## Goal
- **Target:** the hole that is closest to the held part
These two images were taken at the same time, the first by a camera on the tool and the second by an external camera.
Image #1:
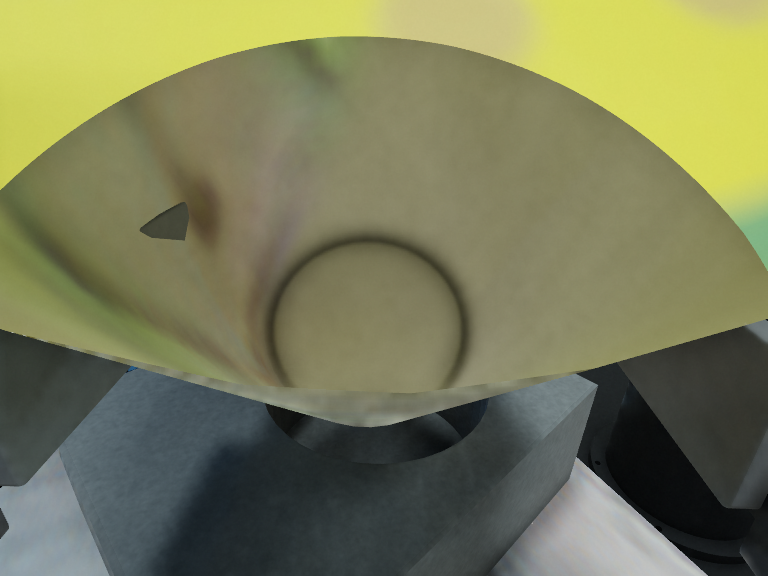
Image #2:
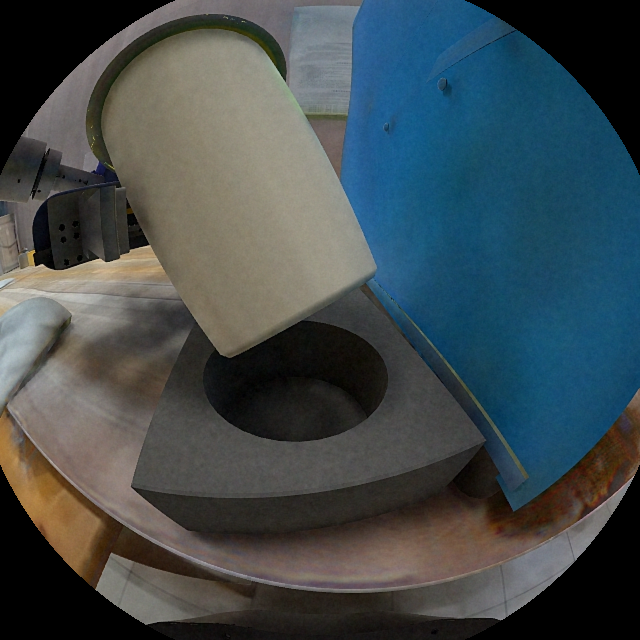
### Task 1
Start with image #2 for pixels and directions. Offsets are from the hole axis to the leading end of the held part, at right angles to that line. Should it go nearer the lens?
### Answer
Yes
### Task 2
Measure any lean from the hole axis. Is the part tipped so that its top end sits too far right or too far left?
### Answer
left
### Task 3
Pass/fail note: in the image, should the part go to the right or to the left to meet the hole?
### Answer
To the left
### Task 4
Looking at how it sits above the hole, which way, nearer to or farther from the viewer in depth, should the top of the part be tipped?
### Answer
Toward the viewer
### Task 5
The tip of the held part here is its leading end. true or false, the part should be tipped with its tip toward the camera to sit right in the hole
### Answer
false
